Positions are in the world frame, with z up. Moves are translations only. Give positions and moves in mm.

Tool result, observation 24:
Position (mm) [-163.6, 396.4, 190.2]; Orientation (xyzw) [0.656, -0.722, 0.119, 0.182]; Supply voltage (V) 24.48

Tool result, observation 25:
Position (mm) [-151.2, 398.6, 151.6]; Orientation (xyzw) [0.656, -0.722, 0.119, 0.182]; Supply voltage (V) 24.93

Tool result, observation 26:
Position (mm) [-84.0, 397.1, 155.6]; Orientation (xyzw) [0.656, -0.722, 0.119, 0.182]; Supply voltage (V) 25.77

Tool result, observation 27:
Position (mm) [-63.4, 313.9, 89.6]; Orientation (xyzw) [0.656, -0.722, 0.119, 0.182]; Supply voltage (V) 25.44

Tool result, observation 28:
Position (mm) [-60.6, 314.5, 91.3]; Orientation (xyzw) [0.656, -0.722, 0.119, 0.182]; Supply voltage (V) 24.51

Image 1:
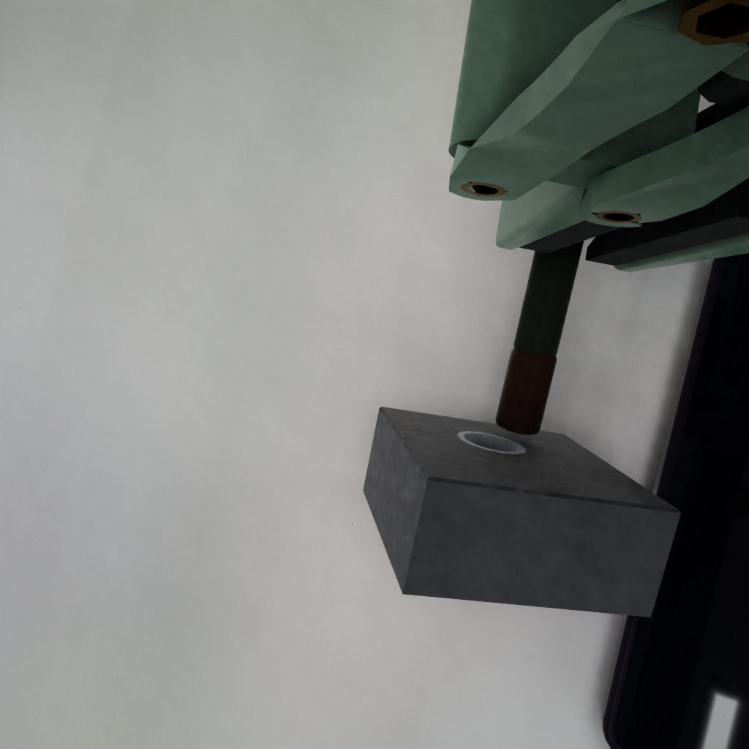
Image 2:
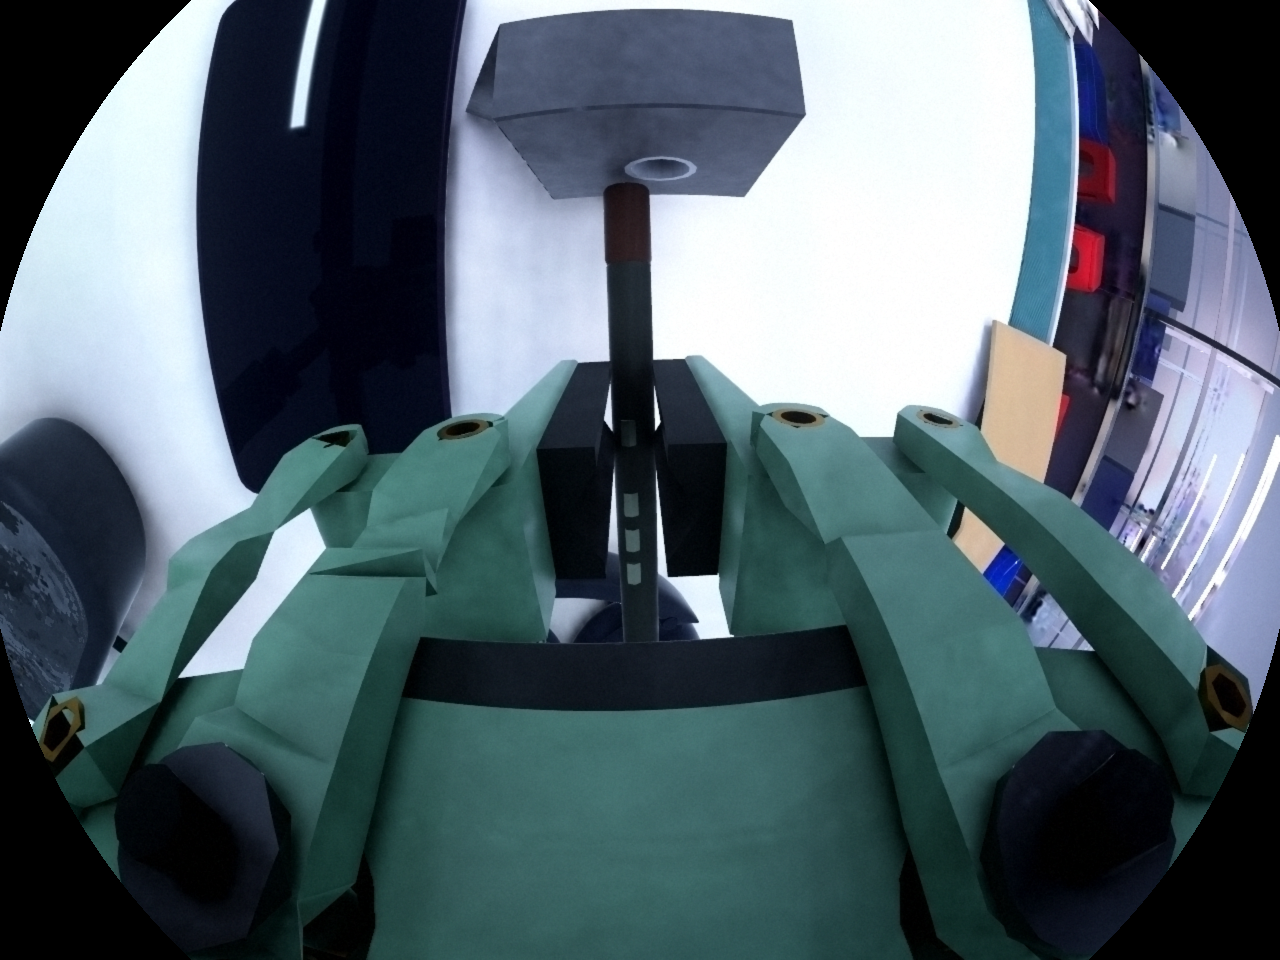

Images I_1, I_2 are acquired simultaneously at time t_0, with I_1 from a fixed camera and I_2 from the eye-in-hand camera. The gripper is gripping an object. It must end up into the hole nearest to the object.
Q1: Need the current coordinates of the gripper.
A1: [-60.6, 314.5, 91.3]

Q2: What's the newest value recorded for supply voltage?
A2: 24.51 V

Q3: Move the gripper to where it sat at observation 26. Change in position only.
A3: [-23.4, 82.6, 64.3]

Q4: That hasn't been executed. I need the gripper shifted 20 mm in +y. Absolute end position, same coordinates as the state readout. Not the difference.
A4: [-60.6, 334.5, 91.3]
